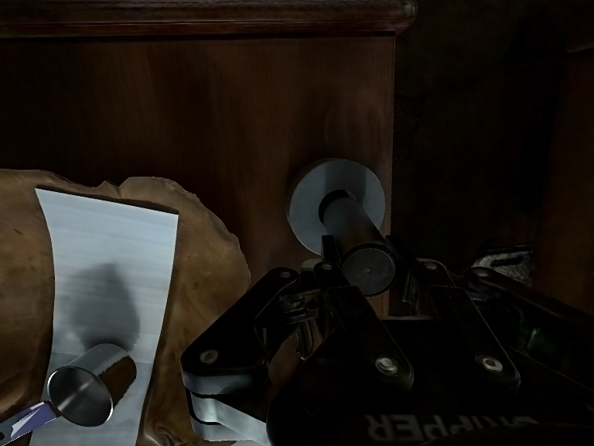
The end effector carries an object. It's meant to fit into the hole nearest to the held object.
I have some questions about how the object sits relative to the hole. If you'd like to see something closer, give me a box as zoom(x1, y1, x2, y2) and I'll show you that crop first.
zoom(290, 160, 470, 340)
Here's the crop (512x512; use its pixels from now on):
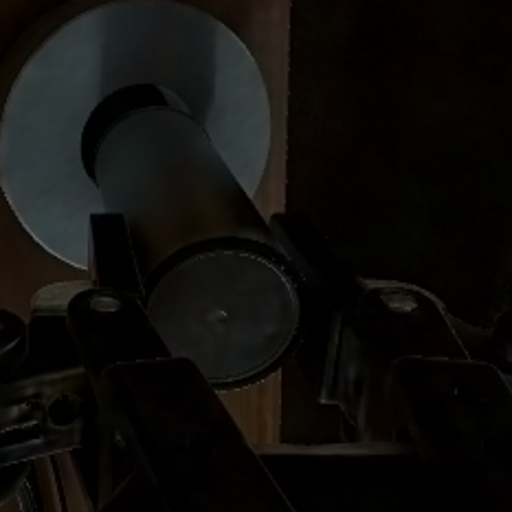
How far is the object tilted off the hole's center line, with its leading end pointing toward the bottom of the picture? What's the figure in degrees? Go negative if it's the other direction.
-5
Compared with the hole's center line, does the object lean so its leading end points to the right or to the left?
right
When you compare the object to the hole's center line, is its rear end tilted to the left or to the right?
left
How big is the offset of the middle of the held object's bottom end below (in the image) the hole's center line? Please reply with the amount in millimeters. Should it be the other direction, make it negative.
4.2
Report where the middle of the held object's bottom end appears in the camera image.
(153, 163)
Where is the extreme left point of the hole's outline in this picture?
(80, 146)
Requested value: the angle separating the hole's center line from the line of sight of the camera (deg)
23°
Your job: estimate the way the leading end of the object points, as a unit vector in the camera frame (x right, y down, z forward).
[0.00, -0.37, 0.93]
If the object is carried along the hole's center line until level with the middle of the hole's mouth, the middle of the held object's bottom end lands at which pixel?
(146, 158)
